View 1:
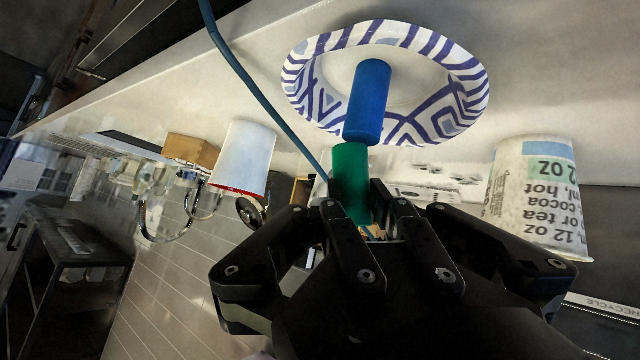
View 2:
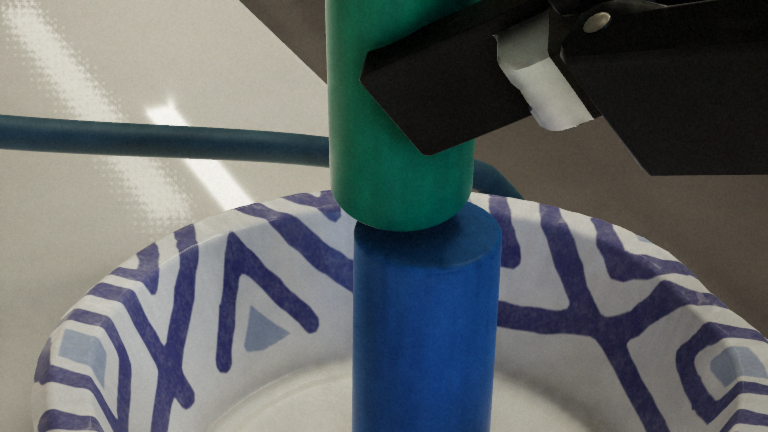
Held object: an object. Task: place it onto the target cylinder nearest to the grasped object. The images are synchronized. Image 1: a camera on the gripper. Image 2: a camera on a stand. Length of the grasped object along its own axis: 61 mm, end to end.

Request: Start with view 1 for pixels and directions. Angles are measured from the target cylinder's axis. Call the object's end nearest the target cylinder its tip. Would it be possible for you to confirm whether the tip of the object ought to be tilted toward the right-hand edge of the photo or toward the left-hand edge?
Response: It ought to be tilted toward the right-hand edge.
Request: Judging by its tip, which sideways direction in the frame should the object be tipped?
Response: Right
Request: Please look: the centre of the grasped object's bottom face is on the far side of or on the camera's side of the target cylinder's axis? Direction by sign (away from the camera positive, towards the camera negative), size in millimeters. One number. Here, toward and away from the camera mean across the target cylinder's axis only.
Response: 6
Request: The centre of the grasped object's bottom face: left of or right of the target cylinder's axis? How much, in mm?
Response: left, 7 mm
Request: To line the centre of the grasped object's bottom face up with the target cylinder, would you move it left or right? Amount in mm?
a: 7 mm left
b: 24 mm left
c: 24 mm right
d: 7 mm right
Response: d
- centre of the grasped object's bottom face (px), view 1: [349, 147]
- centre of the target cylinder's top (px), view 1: [360, 139]
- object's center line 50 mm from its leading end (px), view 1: [352, 211]
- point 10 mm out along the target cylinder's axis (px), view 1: [357, 152]
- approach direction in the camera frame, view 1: [0.22, -0.96, 0.18]
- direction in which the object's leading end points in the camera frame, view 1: [-0.02, -0.98, 0.21]
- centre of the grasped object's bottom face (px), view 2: [401, 183]
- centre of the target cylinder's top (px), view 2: [428, 228]
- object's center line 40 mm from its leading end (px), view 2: [403, 23]
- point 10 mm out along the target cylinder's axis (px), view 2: [429, 184]
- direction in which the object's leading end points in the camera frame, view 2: [0.00, 0.72, 0.70]
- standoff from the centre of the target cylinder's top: 6 mm
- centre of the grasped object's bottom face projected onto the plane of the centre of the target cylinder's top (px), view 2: [400, 209]
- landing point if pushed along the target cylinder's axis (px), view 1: [350, 140]
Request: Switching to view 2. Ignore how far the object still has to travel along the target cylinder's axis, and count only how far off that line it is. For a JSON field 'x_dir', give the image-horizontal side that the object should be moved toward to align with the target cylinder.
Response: right
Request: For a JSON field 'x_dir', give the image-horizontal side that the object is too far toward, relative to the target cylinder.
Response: left
